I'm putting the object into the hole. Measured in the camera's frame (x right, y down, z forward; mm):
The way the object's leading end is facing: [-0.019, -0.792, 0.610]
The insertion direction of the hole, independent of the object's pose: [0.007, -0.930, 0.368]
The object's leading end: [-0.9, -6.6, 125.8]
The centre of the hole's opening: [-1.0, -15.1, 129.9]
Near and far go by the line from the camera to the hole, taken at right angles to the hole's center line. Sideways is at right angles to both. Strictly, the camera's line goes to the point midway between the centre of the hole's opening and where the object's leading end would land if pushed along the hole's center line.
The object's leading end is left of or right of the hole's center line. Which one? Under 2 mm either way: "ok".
ok
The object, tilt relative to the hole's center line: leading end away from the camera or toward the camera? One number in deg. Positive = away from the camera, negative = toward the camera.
16
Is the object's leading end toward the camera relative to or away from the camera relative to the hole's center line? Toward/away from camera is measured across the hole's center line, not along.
toward
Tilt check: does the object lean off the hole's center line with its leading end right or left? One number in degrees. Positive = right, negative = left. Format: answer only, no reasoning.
-1
